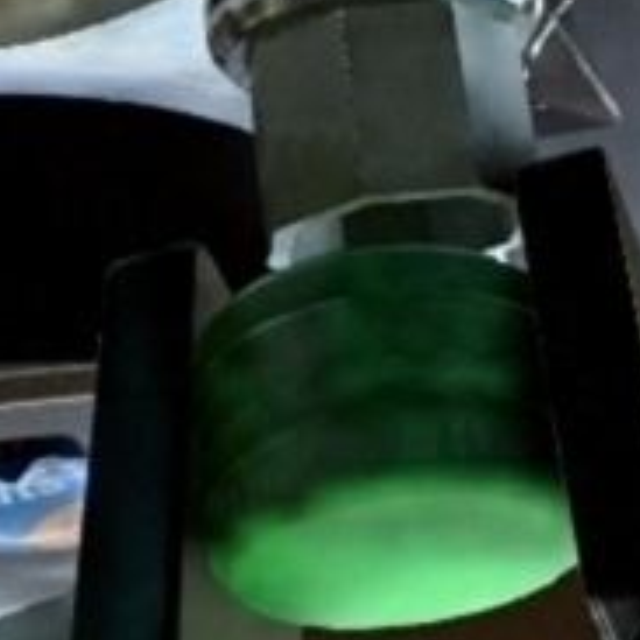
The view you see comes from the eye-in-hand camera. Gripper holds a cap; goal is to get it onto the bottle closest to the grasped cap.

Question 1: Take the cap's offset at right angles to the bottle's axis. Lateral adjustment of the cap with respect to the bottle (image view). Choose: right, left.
Right
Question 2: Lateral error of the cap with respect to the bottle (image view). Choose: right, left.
Left
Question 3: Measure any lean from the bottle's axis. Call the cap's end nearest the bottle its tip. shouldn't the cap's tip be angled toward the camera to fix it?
yes
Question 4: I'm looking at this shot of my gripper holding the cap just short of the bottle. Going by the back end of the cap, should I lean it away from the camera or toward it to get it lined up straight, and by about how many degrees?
Away from the camera, 12°
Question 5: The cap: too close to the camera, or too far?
Too close
